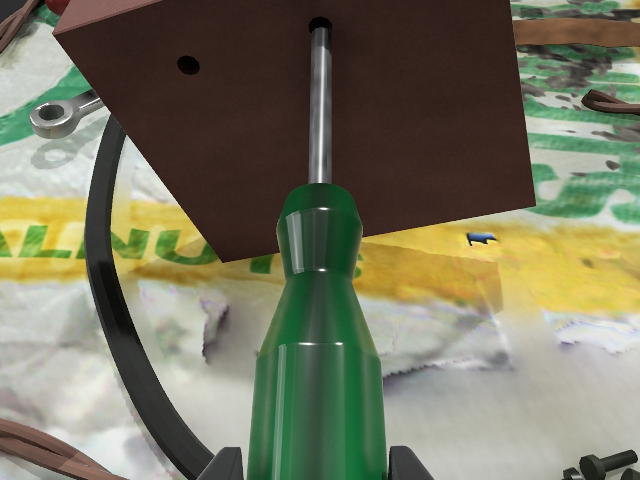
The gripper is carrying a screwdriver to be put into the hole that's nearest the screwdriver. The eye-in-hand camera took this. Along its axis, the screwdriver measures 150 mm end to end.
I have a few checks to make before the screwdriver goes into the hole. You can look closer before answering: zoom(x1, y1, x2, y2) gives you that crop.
zoom(240, 0, 380, 140)
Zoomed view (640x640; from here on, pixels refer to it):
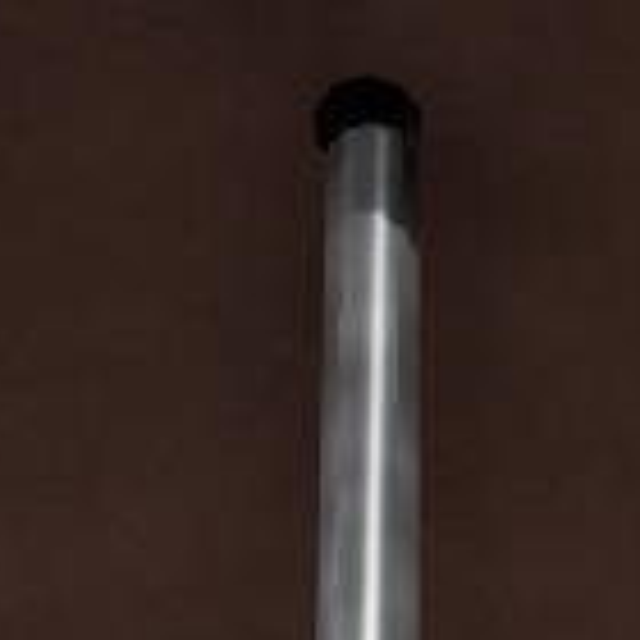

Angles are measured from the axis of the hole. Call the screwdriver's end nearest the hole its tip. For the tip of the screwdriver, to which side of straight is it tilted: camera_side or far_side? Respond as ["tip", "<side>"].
["tip", "camera_side"]

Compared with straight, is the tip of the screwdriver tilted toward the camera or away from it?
The tip is tilted 11° toward the camera.

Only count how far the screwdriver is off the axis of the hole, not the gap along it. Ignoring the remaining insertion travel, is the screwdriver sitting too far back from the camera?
Yes.

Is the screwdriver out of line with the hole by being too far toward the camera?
No

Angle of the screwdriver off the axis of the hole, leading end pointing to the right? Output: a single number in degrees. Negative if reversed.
-3

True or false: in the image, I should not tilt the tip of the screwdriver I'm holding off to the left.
True
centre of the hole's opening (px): (368, 127)
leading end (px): (373, 153)
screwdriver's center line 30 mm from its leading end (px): (369, 588)
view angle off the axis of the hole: 32°
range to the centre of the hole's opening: 16.7 cm
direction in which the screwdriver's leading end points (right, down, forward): [0.01, -0.88, 0.48]
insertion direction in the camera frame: [0.05, -0.77, 0.64]
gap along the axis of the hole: 1.3 mm
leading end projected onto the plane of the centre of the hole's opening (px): (374, 140)
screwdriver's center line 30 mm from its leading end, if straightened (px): (341, 503)
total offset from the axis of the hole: 0.9 mm
